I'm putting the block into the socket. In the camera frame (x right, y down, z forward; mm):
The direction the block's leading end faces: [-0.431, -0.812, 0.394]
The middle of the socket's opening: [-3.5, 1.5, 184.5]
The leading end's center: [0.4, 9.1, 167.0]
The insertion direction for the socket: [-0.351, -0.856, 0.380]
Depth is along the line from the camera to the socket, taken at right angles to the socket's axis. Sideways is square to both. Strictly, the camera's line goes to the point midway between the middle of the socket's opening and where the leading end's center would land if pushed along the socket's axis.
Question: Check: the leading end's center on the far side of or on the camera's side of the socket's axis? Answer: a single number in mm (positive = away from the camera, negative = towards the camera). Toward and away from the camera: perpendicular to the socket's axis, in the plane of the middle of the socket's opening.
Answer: -13.0
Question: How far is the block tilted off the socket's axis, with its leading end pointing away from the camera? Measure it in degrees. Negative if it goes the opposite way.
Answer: 1
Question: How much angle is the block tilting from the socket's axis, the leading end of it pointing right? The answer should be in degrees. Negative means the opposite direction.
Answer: -5
